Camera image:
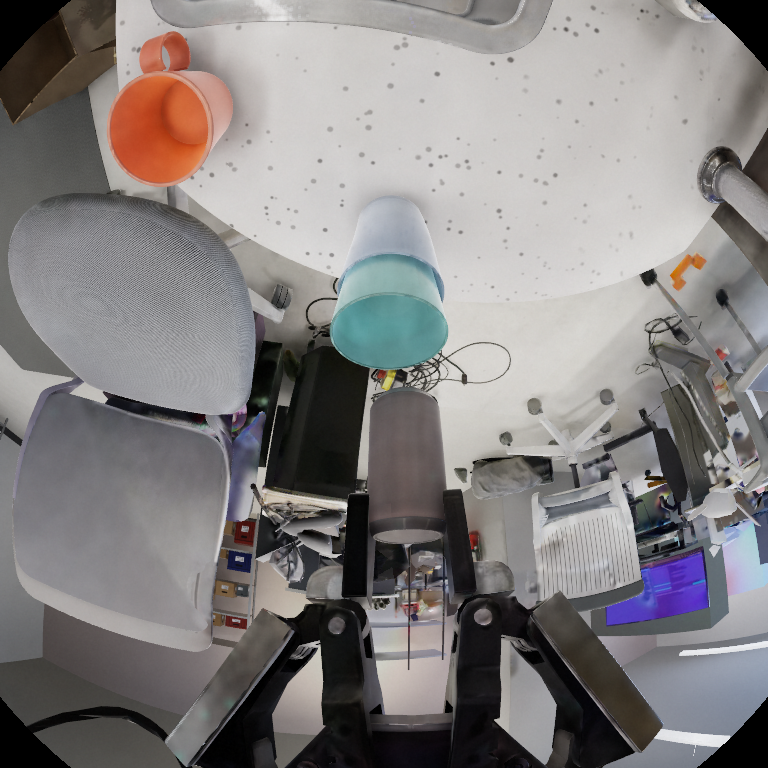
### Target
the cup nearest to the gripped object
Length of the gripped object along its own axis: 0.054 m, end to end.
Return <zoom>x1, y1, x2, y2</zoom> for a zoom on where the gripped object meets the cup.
<zoom>200, 180, 590, 570</zoom>
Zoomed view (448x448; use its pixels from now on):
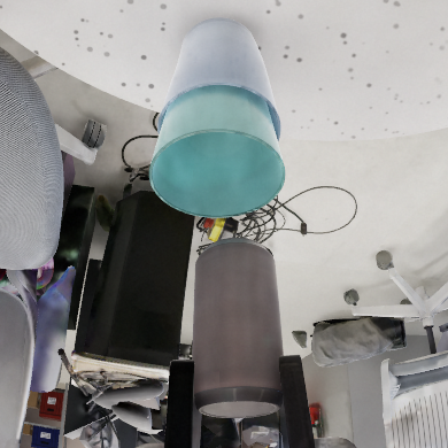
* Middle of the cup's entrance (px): (217, 179)
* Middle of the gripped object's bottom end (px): (235, 257)
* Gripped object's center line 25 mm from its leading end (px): (236, 322)
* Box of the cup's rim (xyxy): [152, 131, 281, 216]
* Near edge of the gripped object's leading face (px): (235, 236)
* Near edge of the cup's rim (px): (215, 130)
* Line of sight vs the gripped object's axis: 55°
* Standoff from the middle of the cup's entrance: 22.2 mm
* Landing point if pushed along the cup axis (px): (233, 207)
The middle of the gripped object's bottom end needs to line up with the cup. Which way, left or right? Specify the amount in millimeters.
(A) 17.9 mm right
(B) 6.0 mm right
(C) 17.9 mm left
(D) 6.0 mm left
D
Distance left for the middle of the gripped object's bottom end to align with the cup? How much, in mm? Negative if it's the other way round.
+6.0
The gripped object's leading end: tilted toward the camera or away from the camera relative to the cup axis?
Away
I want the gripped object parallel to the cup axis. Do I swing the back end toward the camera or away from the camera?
Away
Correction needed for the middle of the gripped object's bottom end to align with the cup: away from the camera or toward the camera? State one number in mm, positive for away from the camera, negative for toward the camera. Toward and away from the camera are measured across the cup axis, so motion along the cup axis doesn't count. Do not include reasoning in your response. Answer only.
-16.5
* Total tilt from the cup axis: 5°
